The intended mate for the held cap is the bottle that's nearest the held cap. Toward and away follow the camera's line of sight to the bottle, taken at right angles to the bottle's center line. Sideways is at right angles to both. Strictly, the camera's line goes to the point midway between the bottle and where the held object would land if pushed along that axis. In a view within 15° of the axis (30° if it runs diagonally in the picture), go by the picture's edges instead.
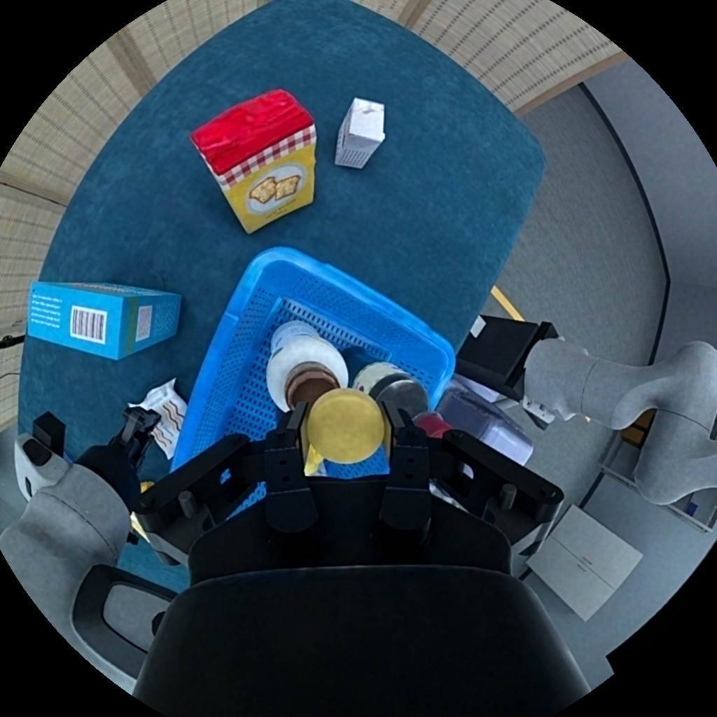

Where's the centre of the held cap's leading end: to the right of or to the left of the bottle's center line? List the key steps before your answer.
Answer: Leading end at (345, 421), bottle at (315, 401)
Gap along the axis ≈ 26.9 mm
Pushed straight on, it lands at (335, 403)
Its miss has a component of 17.1 px to the right
Scale that way ≈ 1.56 px/mm
Offset = 17.1 / 1.56 = 11.0 mm
Final answer: Right

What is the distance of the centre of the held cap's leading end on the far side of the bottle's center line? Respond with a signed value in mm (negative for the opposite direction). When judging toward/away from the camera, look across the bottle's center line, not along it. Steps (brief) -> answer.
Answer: Leading end at (345, 421), bottle at (315, 401)
Gap along the axis ≈ 26.9 mm
Pushed straight on, it lands at (335, 403)
Its miss has a component of 10.6 px further from the camera
Scale that way ≈ 1.44 px/mm
Offset = 10.6 / 1.44 = 7.4 mm
Final answer: 7.4

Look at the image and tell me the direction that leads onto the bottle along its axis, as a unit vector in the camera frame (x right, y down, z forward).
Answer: [-0.28, -0.22, 0.94]

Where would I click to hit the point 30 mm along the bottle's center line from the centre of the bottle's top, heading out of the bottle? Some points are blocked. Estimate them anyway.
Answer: (323, 421)

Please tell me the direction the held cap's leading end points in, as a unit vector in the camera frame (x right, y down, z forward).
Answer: [-0.04, -0.21, 0.98]
